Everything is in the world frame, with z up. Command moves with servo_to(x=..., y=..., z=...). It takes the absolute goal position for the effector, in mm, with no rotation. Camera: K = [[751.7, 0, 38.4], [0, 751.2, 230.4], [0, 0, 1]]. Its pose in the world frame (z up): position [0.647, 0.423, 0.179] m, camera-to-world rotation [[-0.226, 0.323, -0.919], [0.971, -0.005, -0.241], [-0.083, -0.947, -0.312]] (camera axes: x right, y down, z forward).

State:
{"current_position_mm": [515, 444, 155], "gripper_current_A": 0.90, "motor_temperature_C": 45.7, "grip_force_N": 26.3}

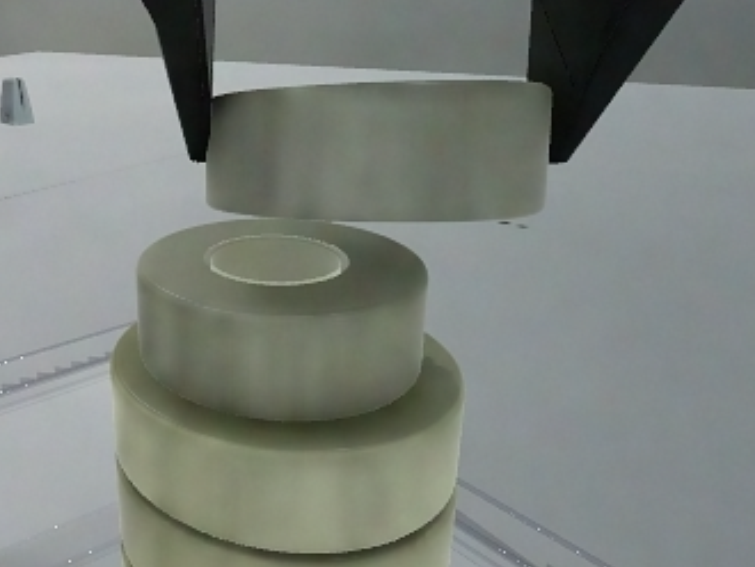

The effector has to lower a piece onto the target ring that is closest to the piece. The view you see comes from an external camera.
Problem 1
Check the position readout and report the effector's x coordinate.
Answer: 515 mm

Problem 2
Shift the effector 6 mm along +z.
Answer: servo_to(x=515, y=444, z=161)

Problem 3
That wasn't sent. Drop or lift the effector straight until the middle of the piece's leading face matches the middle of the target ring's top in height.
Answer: servo_to(x=515, y=444, z=145)
